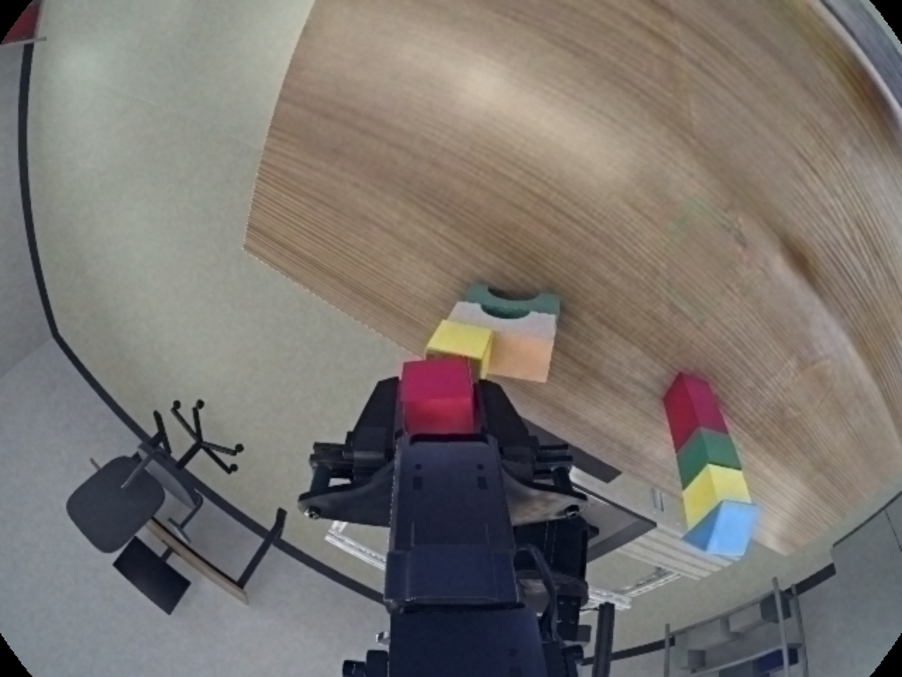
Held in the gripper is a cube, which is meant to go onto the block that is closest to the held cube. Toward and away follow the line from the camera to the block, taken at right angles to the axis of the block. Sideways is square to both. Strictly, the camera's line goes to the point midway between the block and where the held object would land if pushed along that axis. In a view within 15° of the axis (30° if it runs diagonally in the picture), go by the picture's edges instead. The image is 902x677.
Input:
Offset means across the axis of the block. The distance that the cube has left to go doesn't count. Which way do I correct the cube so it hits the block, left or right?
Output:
right

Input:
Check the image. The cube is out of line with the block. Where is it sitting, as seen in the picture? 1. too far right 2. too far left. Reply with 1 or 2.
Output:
2

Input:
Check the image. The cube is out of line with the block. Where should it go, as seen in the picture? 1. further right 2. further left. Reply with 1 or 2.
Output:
1

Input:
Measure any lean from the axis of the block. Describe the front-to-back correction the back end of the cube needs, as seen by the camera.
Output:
Leaning away from the camera

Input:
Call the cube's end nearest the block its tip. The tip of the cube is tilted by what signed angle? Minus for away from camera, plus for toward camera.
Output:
-7.4°

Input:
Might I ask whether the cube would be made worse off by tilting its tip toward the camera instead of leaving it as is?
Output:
No

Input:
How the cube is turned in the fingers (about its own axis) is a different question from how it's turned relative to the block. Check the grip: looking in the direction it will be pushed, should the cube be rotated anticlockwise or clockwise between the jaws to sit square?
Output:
It should be rotated clockwise between the jaws.

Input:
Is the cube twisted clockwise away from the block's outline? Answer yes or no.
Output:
No

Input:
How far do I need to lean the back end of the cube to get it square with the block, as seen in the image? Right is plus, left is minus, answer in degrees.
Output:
-16.2°
